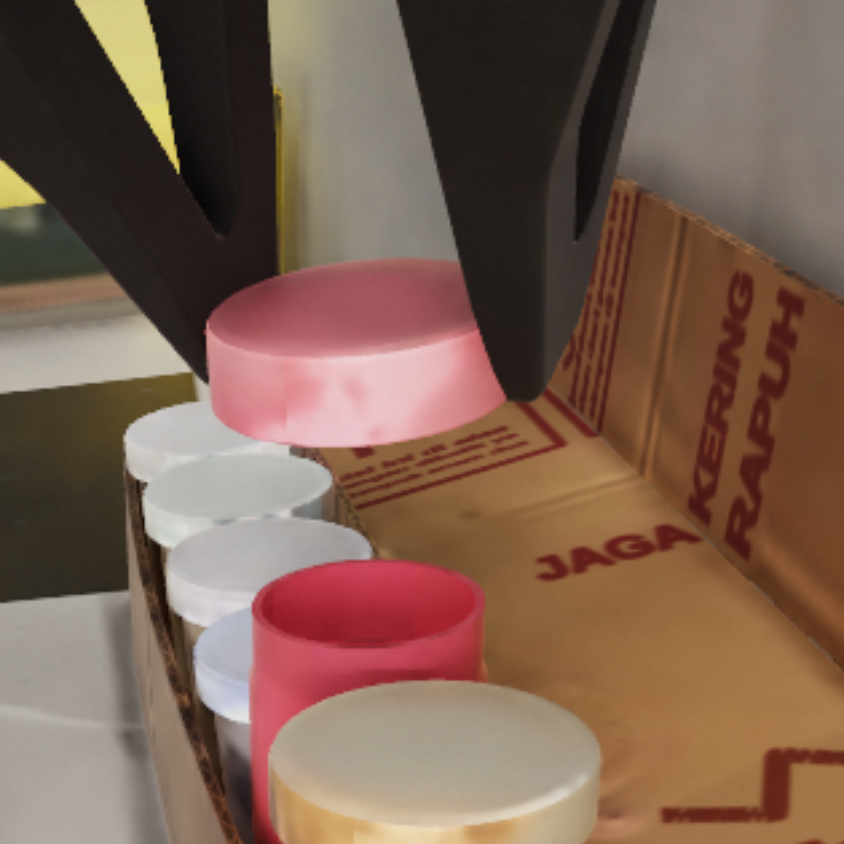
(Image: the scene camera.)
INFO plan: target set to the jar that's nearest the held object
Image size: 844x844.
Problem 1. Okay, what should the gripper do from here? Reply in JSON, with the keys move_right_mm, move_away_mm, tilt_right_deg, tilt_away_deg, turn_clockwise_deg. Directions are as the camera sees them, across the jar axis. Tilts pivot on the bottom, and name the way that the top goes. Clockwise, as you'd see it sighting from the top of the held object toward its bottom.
{"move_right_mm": 0.9, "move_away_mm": 2.1, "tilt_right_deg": 2, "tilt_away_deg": 3, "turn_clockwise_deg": 0}
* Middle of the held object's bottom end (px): [361, 391]
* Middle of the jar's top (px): [367, 601]
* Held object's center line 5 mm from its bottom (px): [360, 342]
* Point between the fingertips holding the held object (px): [385, 359]
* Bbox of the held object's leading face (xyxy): [212, 340, 518, 448]
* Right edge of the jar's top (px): [486, 598]
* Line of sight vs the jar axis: 67.1°
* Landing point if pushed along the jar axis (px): [358, 609]
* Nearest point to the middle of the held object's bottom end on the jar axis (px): [370, 384]
